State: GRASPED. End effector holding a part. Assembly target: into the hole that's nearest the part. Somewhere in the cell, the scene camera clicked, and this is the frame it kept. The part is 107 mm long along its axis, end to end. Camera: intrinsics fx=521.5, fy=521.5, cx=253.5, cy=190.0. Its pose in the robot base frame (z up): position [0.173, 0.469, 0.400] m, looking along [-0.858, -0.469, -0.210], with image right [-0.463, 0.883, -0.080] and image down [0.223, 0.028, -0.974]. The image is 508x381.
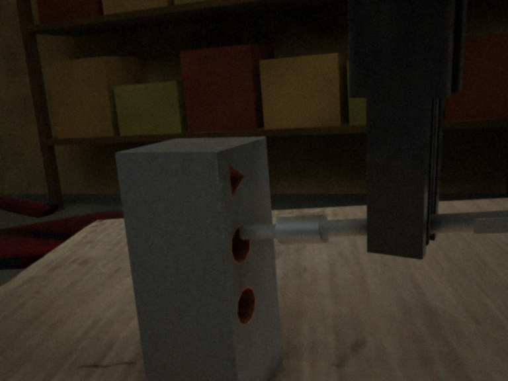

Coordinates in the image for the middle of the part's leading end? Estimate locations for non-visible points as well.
(242, 232)

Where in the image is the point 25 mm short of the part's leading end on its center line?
(309, 229)

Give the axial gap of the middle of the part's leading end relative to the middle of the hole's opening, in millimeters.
1

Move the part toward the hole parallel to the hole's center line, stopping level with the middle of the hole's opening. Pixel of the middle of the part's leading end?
(240, 232)

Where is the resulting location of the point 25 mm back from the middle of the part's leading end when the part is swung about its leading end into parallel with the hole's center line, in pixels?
(310, 237)

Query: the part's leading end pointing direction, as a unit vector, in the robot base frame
[-0.02, -0.99, -0.12]

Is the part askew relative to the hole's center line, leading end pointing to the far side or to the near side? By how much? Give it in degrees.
3.3 deg to the far side

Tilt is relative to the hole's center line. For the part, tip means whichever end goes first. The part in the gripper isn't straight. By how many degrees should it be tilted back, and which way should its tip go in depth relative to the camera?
3.3°, tip toward the camera

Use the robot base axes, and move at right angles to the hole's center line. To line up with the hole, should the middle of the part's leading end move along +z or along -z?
-z

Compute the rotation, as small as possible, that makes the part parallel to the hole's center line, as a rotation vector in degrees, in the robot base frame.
[-7, 0, 1]

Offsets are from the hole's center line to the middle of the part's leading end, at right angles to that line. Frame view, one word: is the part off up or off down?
up

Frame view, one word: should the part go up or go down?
down

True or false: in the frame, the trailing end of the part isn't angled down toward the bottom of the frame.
True

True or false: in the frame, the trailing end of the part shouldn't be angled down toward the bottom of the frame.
False

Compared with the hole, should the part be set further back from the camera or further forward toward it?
Further back
